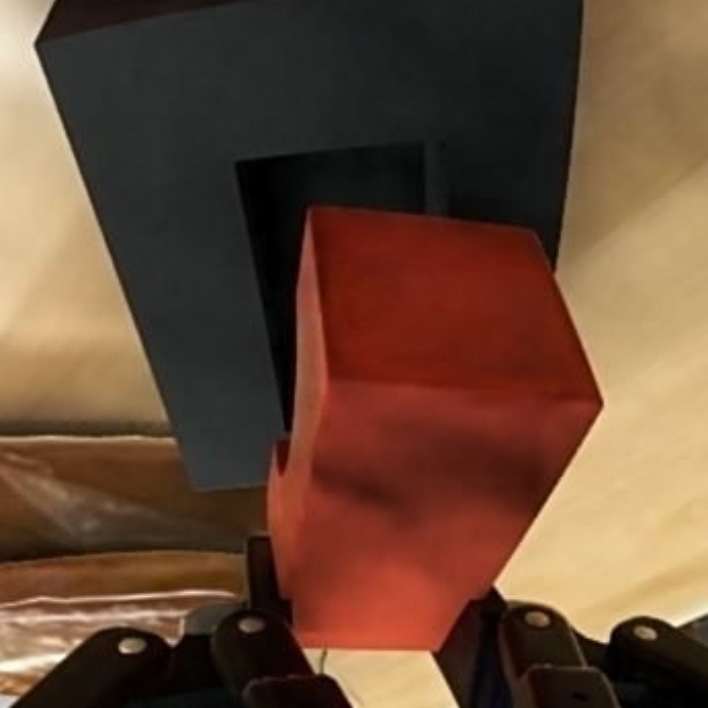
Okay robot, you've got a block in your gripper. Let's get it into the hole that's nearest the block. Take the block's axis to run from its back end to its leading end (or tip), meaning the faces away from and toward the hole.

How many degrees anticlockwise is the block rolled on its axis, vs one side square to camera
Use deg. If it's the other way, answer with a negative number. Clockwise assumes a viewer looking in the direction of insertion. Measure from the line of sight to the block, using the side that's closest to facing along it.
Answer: -17.4
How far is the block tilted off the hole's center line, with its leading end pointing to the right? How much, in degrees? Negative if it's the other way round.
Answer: 0.5
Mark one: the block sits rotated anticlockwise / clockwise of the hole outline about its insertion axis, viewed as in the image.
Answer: clockwise
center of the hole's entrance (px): [355, 307]
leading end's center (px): [382, 378]
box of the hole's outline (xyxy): [233, 140, 448, 432]
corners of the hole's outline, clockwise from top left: [233, 161], [448, 140], [439, 418], [285, 432]
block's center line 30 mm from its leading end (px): [401, 512]
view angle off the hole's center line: 42.4°
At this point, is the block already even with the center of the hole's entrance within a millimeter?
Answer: no
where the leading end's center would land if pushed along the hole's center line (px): [369, 305]
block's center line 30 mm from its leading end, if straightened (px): [403, 514]
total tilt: 1.0°
